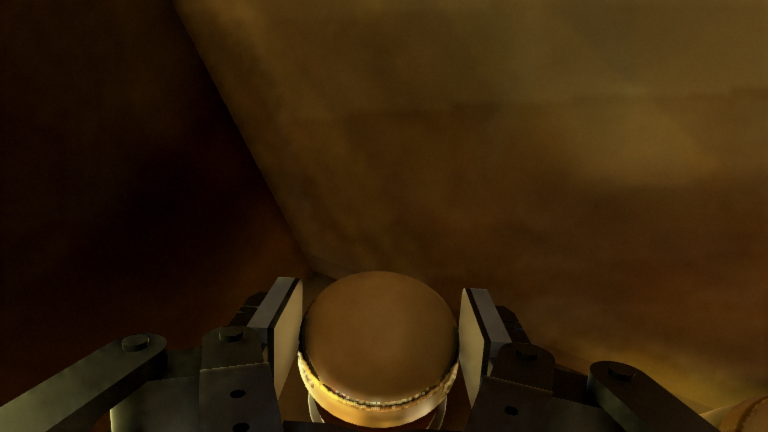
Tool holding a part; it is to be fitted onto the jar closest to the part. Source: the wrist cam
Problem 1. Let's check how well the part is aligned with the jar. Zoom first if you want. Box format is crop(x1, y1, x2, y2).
crop(200, 162, 470, 432)
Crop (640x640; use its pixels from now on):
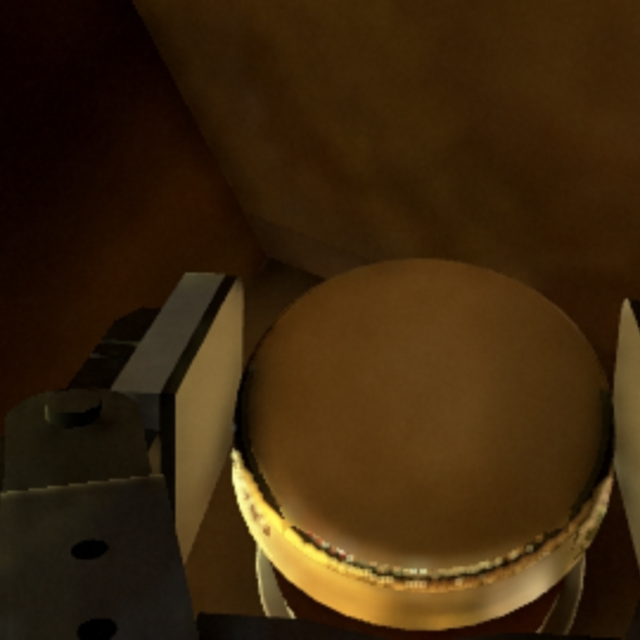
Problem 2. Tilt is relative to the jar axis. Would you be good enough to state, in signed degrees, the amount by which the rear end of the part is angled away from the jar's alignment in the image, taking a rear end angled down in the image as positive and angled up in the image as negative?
-15°
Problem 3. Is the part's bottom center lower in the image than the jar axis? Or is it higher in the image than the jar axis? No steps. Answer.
Higher
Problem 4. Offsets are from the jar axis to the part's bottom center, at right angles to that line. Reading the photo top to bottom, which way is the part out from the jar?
Toward the top
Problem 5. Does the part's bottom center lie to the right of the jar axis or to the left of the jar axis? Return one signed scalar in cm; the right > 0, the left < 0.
0.03
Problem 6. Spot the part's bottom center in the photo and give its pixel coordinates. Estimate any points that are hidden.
(423, 444)
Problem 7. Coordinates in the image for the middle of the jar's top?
(420, 513)
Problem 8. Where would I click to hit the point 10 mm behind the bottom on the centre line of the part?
(425, 403)
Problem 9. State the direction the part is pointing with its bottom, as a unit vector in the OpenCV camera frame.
[-0.04, 0.72, 0.69]
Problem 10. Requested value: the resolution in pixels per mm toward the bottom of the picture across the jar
7.3
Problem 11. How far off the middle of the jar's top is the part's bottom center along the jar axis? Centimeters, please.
Unclear when looking along the axis: about 0.30 to 2.10 cm. A side view would settle it.
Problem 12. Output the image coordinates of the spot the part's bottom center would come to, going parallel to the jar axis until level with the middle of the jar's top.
(423, 463)
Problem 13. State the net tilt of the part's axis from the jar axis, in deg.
16°
